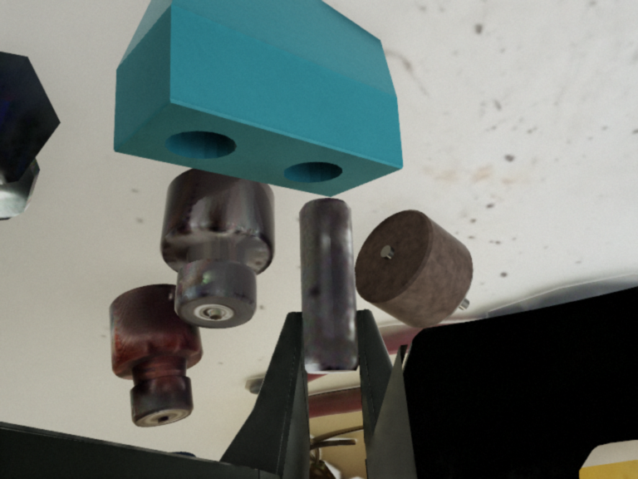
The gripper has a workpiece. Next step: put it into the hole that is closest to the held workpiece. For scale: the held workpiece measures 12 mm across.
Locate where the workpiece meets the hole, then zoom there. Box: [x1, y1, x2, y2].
[180, 110, 470, 400]
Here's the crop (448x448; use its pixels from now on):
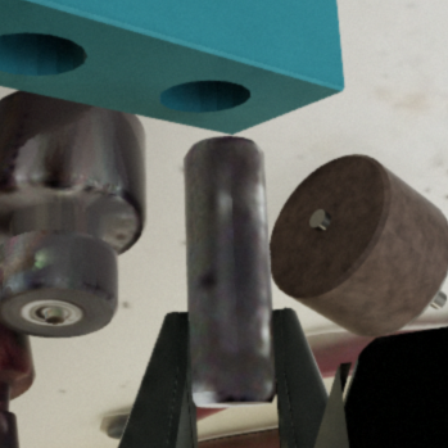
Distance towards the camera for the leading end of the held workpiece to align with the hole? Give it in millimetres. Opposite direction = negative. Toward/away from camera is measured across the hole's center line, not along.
0.5
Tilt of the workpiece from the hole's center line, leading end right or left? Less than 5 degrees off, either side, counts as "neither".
neither
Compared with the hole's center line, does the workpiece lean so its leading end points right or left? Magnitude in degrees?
right, 0.8 degrees
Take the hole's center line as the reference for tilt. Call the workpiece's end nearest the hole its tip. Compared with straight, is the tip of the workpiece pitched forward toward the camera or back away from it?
The tip is pitched back away from the camera.
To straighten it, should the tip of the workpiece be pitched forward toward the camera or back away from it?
The tip should be pitched forward toward the camera.
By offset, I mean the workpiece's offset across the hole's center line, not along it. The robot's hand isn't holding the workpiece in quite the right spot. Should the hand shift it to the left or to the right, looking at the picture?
It should shift it to the left.
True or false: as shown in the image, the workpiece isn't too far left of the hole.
True
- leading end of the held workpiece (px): (223, 148)
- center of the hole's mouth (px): (204, 97)
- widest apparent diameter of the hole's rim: 91 px
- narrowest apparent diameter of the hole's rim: 31 px
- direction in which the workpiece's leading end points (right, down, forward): [-0.04, -0.95, 0.31]
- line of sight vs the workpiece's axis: 68.6 degrees
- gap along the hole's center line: 8.2 mm
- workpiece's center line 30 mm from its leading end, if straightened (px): (235, 350)
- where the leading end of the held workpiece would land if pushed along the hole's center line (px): (221, 97)
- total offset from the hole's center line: 2.5 mm
